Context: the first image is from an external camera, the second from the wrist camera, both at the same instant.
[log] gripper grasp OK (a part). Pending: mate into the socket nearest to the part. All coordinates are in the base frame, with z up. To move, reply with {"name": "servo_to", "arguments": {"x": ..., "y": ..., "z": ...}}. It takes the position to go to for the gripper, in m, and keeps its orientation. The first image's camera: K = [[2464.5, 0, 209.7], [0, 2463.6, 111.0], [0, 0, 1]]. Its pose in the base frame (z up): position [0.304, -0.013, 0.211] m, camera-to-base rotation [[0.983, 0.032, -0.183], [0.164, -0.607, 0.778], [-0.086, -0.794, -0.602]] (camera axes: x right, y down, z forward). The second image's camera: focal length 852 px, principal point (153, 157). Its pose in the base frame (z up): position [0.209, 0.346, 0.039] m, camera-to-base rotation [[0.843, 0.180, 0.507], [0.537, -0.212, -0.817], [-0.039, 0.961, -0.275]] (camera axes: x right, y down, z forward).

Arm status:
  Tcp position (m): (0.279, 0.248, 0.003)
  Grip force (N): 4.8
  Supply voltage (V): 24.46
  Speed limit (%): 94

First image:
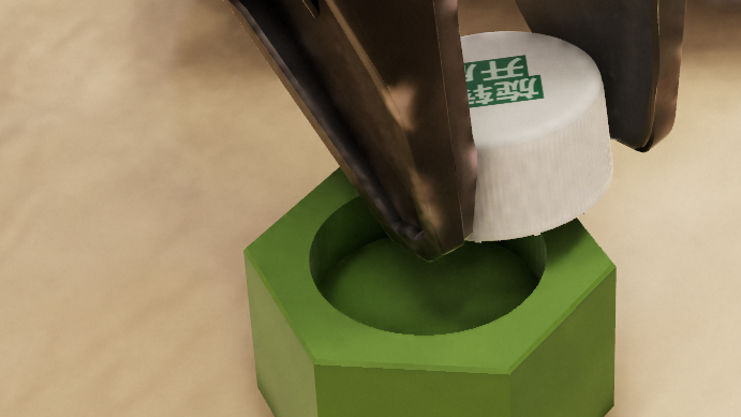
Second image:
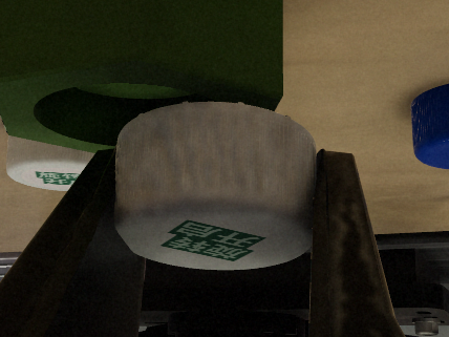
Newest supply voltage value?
24.46 V

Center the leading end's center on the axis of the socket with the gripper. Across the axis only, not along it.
{"name": "servo_to", "arguments": {"x": 0.270, "y": 0.238, "z": 0.003}}
